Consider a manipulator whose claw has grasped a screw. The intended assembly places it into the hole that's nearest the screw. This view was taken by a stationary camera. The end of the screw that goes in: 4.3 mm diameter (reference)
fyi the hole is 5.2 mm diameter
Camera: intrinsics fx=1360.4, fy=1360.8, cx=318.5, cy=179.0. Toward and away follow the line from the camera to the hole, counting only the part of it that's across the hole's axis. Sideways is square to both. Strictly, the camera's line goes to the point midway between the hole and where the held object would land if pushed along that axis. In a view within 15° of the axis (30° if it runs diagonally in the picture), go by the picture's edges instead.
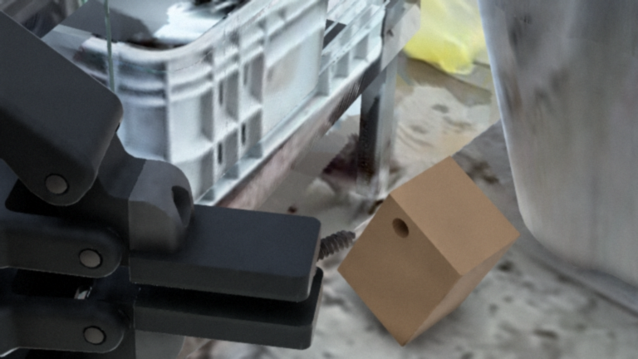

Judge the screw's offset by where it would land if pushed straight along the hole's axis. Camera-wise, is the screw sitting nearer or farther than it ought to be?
nearer

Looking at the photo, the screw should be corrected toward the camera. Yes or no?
No

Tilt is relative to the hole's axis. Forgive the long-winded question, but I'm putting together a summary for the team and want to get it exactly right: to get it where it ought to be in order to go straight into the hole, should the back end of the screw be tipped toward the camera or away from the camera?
Toward

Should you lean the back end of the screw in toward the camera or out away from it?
toward

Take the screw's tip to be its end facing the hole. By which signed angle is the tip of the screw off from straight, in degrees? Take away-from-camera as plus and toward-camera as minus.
-4.3°

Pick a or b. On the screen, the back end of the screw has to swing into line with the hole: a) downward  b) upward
a

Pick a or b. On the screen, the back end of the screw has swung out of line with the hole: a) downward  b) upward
b

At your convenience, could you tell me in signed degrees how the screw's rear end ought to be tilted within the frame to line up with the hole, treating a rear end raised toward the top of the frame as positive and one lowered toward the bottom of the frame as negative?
-6.7°

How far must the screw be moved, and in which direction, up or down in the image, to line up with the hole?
4.4 mm down
